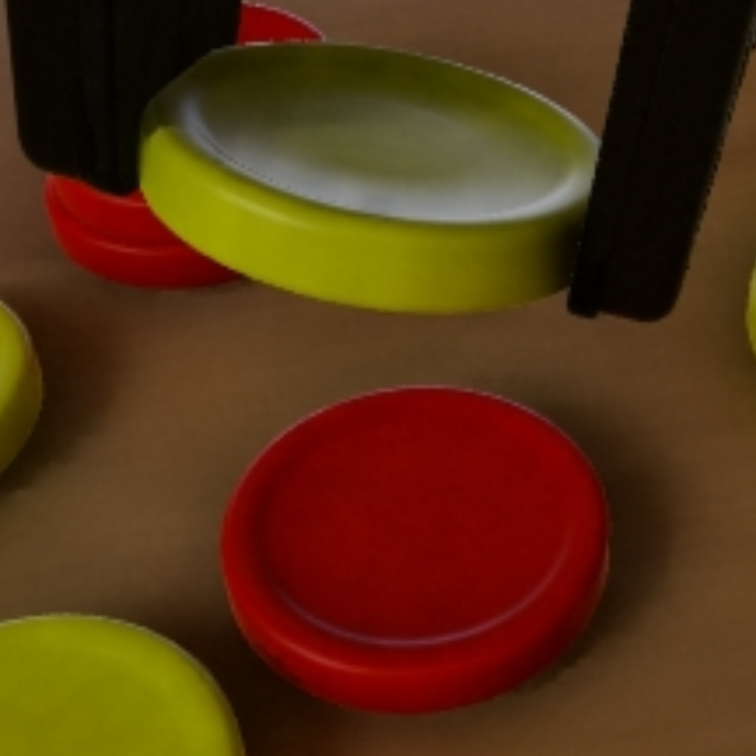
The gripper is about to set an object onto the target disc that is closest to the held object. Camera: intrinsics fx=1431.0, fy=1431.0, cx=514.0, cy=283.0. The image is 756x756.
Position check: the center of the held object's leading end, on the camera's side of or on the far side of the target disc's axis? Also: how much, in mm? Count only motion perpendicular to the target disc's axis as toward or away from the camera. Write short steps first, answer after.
Lower end at (375, 200), target disc at (415, 512)
Gap along the axis ≈ 31.2 mm
Pushed straight on, it lands at (405, 513)
Its miss has a component of 0.9 px towards the camera
Scale that way ≈ 9.12 px/mm
Offset = 0.9 / 9.12 = 0.1 mm
So: Camera's side, 0.1 mm
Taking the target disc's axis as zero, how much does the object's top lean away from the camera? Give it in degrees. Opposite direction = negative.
9
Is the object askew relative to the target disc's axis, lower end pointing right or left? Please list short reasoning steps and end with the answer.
Lower end at (375, 200)
10 mm back along its center line: (399, 62)
If it were straight, that would be at (363, 71)
The difference has a component of 36.0 px right
At about 15.63 px/mm, that's 36.0 / 15.63 = 2.3 mm
Its top leans asin(2.3 / 10) = 13° that way, so its lower end points left
So: Left
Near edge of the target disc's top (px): (430, 674)
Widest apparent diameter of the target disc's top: 390 px
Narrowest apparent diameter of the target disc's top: 289 px
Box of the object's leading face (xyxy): [136, 107, 603, 321]
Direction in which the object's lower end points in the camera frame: [-0.19, 0.87, 0.46]
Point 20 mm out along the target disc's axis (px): (398, 324)
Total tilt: 16°
